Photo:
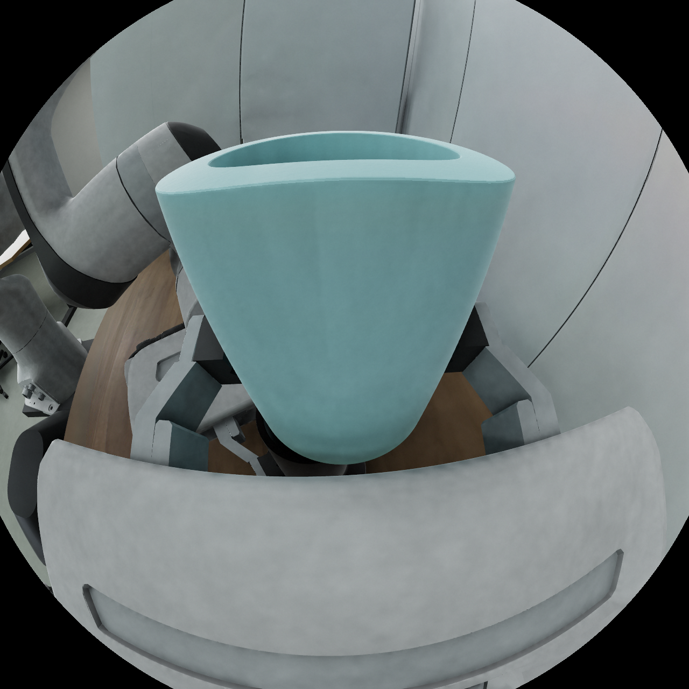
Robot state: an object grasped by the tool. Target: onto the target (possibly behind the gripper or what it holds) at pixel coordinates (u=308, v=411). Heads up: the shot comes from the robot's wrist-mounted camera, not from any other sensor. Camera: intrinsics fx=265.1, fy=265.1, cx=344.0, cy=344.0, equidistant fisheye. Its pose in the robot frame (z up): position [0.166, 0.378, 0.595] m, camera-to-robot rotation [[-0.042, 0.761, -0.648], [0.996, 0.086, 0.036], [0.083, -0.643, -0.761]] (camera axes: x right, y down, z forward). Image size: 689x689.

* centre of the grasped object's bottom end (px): (342, 382)
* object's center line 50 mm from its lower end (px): (338, 268)
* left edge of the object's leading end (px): (261, 381)
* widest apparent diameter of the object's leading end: 165 px
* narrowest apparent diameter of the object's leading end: 141 px
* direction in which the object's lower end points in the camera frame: [0.01, 0.65, 0.76]
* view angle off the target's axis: 26°
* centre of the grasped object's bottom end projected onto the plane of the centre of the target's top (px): (339, 400)
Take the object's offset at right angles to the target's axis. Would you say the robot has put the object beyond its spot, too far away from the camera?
Yes
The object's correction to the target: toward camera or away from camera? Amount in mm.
Toward camera, 5.9 mm.
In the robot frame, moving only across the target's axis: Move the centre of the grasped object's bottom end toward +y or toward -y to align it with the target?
-y
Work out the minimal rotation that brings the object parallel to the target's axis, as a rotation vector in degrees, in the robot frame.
[-6, 0, 0]
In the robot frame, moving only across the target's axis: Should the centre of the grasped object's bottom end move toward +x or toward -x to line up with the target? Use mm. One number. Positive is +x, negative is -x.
6.5
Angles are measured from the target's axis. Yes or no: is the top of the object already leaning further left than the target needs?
yes
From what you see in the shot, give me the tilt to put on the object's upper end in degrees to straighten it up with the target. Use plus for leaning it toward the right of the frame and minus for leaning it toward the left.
6°
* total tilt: 6°
